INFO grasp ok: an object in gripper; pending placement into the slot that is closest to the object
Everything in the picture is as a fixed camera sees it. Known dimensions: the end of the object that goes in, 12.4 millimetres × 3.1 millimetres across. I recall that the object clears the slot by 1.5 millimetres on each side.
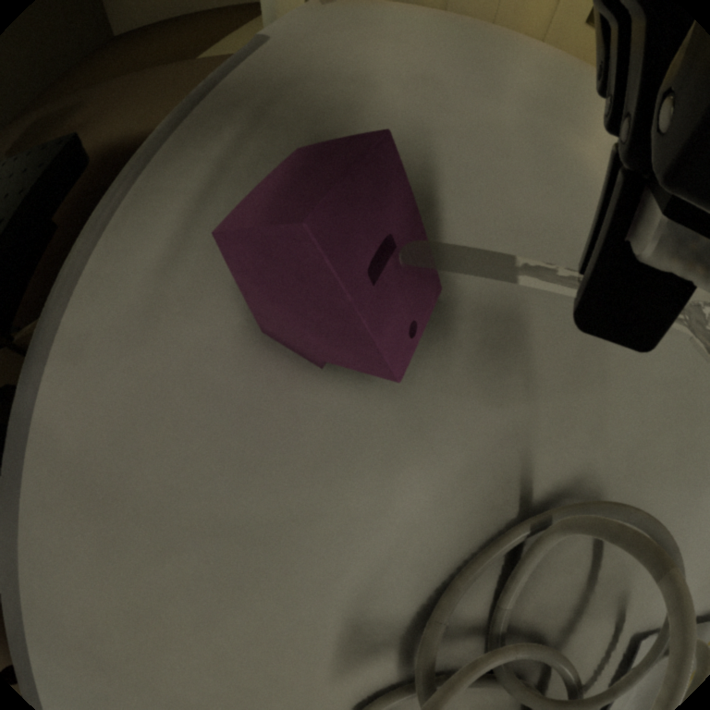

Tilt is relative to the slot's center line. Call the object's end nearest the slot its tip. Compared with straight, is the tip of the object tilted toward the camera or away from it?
The tip is tilted 4° toward the camera.
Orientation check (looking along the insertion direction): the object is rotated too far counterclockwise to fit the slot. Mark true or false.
False
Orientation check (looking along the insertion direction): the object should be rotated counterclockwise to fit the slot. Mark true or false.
True
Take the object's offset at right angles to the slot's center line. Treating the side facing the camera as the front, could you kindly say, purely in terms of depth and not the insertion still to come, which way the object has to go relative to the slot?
Toward the front
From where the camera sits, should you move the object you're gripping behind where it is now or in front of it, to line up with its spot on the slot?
In front
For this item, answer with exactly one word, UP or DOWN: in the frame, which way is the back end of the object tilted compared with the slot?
DOWN
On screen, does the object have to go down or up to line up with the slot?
Down
